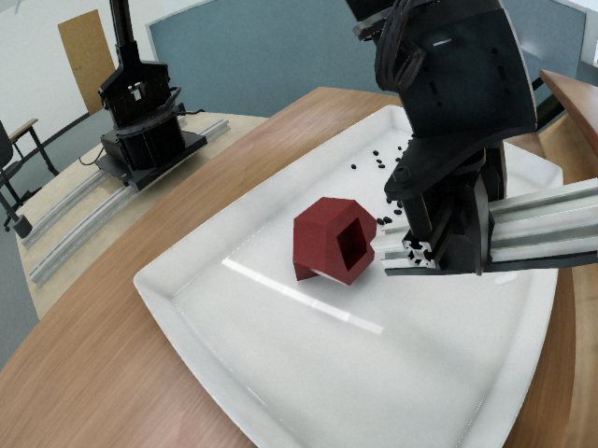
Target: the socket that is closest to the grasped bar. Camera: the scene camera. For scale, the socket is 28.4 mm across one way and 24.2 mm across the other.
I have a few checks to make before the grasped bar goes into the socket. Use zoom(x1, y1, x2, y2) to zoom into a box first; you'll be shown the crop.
zoom(270, 150, 490, 370)
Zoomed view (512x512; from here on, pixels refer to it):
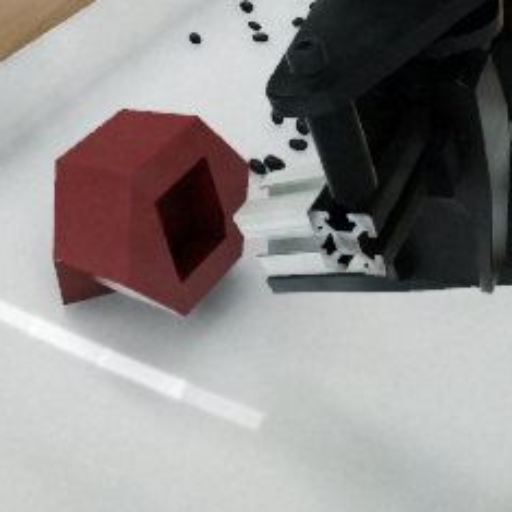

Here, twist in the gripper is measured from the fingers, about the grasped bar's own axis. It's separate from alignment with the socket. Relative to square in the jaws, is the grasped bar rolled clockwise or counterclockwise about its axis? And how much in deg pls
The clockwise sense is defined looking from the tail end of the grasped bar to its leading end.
Clockwise, 1°

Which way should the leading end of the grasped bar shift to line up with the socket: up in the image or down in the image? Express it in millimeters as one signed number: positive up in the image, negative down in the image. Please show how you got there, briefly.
Leading end at (271, 232), socket at (193, 220)
Gap along the axis ≈ 24.6 mm
Pushed straight in, it lands at (201, 215)
Its miss has a component of 6.1 px up in the image
Scale that way ≈ 3.52 px/mm
Offset = 6.1 / 3.52 = 1.7 mm
Final answer: -1.7

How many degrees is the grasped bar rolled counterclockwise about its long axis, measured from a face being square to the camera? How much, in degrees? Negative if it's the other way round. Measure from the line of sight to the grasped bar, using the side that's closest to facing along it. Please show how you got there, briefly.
Across its leading end, its midline runs from (248, 195) to (293, 267)
Square to the camera, that would run from (267, 185) to (276, 279)
So it's rolled about 36° counterclockwise
Final answer: +36

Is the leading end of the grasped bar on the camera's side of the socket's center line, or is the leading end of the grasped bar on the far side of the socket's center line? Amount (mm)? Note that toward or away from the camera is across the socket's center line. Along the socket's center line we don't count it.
Far side, 3.2 mm

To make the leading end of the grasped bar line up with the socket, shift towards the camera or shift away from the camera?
Towards

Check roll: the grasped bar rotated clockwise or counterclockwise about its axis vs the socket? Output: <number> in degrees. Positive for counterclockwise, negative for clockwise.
+2

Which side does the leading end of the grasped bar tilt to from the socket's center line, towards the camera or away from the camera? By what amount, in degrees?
Away, 12°

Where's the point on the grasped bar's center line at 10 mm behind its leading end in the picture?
(300, 229)

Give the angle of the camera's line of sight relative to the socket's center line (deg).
50°

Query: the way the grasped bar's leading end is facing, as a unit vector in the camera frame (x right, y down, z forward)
[-0.49, 0.14, 0.86]

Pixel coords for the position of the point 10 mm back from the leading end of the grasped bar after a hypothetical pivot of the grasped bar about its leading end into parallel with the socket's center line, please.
(303, 239)
